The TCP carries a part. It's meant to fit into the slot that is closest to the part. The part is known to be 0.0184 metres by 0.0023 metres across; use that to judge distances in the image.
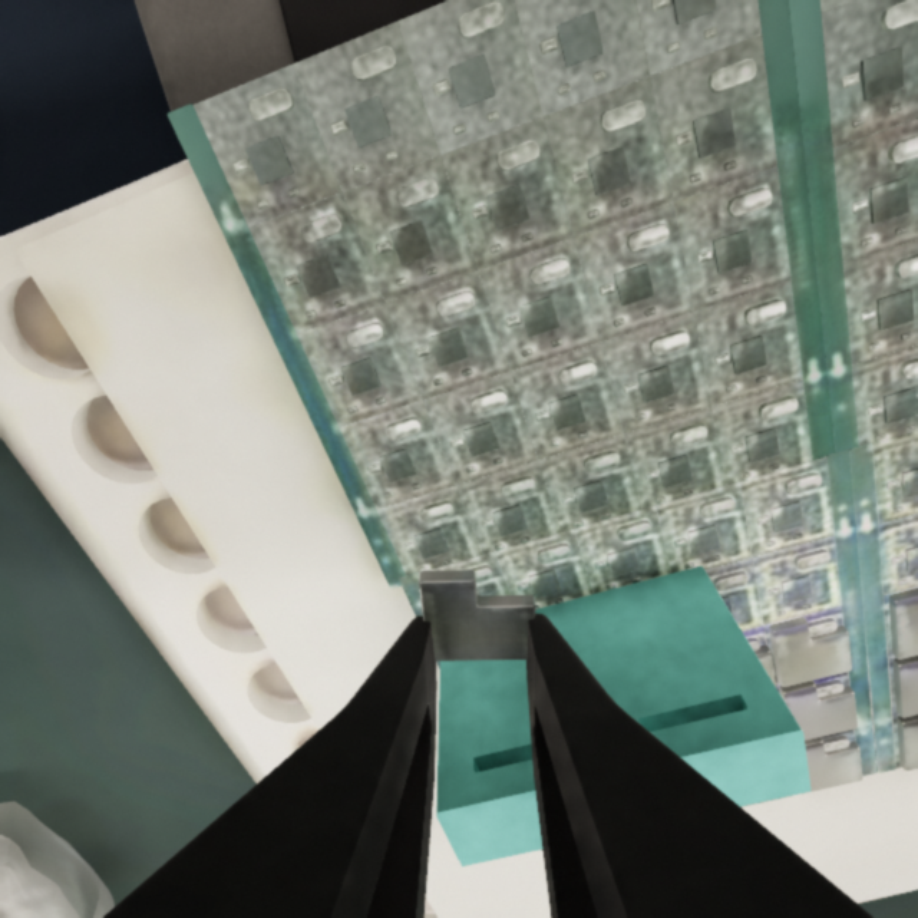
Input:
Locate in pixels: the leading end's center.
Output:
(481,655)
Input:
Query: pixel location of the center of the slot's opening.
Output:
(521,753)
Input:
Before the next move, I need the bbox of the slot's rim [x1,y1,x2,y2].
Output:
[473, 734, 572, 773]
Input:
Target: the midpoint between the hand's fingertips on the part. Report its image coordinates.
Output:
(480,642)
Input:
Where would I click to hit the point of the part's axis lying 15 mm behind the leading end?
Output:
(478,597)
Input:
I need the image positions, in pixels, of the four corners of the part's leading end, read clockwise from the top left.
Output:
(429,651), (533,649), (534,660), (428,662)
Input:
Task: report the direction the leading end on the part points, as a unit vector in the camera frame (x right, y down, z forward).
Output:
[0.05, 0.80, 0.59]
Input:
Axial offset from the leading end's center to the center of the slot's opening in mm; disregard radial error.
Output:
27.6 mm
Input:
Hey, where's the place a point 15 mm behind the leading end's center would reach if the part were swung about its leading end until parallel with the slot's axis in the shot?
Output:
(454,589)
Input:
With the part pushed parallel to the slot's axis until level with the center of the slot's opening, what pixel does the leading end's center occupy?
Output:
(523,761)
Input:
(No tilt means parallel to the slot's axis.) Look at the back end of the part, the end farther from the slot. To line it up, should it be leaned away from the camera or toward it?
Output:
Away
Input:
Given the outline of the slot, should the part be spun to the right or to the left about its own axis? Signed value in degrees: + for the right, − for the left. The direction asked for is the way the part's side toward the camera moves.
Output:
4
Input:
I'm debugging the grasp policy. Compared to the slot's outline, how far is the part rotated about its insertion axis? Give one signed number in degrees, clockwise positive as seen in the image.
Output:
4°
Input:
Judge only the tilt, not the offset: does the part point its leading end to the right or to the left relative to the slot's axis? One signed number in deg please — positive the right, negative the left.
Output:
-12
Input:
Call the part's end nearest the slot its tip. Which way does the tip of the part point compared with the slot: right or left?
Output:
Left
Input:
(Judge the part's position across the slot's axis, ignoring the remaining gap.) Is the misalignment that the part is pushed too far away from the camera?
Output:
No
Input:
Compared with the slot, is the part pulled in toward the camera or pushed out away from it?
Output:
Pulled in
